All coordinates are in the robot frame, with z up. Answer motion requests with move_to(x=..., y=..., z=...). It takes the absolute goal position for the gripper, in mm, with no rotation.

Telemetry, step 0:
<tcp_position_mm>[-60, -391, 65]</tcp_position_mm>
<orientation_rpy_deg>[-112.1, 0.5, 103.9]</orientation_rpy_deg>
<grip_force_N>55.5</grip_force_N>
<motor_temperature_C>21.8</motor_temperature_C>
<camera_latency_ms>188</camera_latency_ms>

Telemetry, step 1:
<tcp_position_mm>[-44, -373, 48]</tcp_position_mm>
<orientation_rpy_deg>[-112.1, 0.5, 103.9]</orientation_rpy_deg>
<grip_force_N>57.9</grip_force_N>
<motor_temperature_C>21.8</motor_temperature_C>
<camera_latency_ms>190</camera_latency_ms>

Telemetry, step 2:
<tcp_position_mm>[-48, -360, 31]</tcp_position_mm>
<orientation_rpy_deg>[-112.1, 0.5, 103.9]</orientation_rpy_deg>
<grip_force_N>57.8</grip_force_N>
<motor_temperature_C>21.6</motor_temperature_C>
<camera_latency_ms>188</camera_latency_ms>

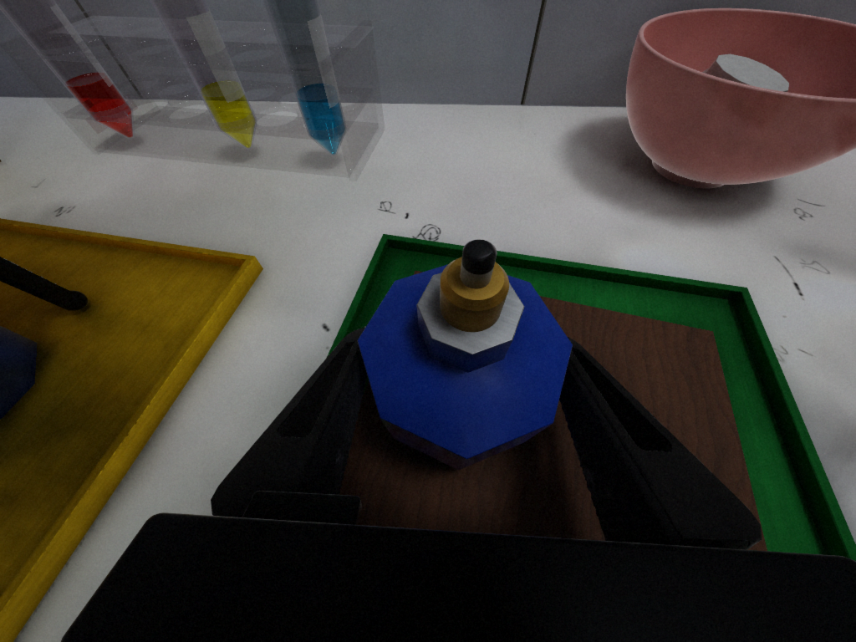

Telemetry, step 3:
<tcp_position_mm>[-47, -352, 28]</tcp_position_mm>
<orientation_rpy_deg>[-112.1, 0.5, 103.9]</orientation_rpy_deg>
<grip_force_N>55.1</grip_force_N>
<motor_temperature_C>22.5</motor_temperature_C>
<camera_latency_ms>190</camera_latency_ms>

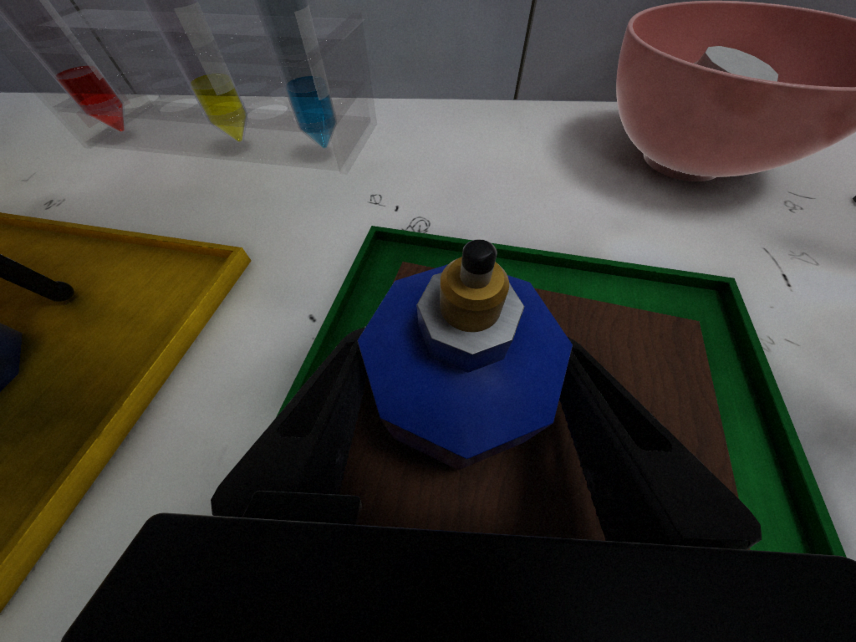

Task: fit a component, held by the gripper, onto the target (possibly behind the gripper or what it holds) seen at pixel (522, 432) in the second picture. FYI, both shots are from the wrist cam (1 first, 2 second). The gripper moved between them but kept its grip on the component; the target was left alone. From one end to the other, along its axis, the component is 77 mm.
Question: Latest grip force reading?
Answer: 55.1 N

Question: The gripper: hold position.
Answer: move_to(x=-47, y=-352, z=28)

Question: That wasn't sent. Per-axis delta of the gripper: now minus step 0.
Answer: [13, 39, -37]
